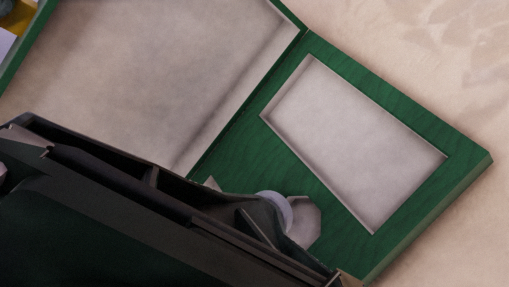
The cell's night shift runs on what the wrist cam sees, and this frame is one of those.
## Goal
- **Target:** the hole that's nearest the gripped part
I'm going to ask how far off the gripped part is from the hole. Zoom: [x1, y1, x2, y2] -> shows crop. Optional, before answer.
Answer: [240, 170, 350, 280]
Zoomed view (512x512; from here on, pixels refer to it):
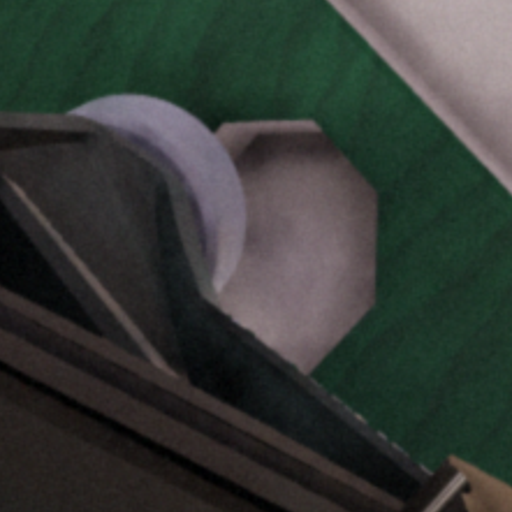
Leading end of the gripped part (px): [138, 206]
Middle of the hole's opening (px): [257, 245]
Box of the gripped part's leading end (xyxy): [32, 93, 248, 319]
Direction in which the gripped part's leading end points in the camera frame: [0.37, -0.07, 0.93]
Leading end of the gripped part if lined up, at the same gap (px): [203, 233]
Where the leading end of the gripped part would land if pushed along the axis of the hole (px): [193, 218]

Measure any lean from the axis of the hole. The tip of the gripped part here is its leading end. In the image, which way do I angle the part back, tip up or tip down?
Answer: Tip down

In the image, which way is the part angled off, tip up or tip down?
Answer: Tip up

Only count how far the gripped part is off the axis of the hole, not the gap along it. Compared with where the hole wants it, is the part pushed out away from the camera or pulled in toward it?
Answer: Pushed out

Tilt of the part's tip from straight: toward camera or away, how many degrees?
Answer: Away, 18°

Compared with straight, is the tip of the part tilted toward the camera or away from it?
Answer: The tip is tilted 18° away from the camera.

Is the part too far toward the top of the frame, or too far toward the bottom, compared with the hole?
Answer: Too far toward the top
